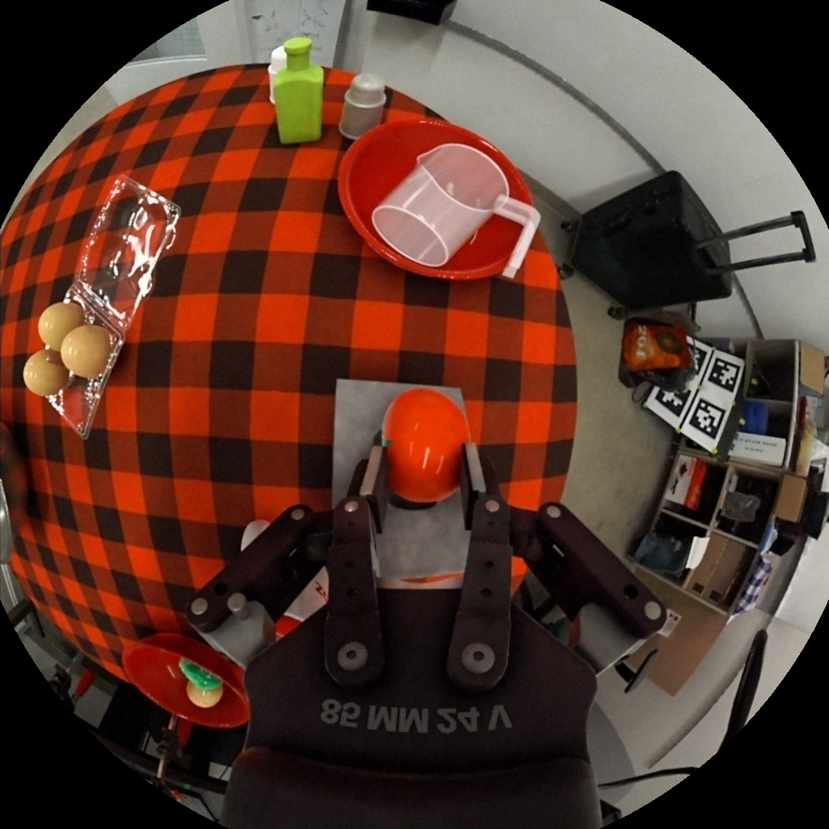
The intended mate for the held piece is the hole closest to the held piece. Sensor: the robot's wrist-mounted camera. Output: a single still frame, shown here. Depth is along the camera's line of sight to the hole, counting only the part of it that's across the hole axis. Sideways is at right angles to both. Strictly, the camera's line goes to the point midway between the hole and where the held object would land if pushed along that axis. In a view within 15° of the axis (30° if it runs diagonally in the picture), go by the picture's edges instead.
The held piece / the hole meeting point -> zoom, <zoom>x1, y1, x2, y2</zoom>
<zoom>300, 370, 530, 600</zoom>
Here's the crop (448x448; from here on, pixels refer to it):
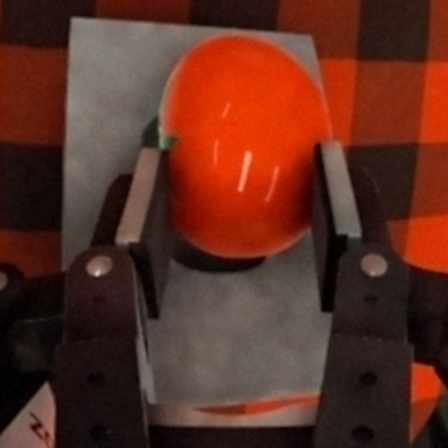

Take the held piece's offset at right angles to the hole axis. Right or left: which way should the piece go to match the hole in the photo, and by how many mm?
Left, 2.3 mm

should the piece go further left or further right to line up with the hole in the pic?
further left

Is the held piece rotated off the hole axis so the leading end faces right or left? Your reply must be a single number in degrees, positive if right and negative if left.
+7

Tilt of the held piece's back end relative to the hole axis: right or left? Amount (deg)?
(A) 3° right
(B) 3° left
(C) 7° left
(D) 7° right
C

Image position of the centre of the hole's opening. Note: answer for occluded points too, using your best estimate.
(220,168)

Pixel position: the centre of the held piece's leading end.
(241,148)

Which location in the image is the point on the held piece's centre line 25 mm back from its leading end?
(257,97)

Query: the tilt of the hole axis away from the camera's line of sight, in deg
29°

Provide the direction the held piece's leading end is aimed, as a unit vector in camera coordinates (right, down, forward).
[-0.12, 0.55, 0.82]

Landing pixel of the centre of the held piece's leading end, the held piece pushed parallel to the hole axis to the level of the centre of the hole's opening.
(226,172)

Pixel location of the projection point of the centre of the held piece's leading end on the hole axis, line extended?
(234,143)
